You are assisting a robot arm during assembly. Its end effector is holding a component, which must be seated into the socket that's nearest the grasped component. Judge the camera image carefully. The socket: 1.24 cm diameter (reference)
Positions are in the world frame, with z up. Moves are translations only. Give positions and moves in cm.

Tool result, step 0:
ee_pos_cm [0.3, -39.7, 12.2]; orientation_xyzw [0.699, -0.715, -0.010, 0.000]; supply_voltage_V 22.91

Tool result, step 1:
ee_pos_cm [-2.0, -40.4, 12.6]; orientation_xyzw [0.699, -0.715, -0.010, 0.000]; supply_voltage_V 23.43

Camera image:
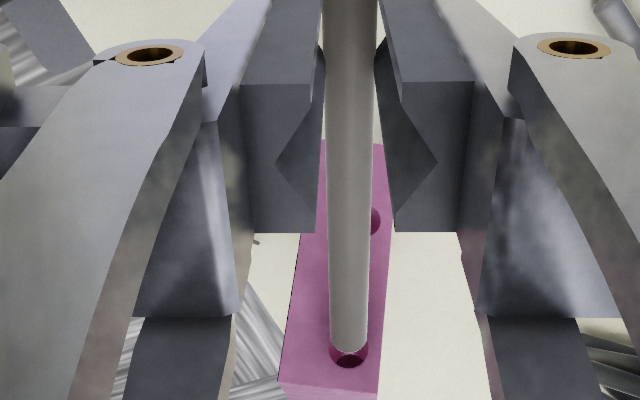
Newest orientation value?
[0.699, -0.715, -0.010, 0.000]
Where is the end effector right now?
[-2.0, -40.4, 12.6]
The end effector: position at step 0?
[0.3, -39.7, 12.2]
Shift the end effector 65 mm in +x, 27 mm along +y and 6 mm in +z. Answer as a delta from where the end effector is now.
[6.5, 2.7, 0.6]
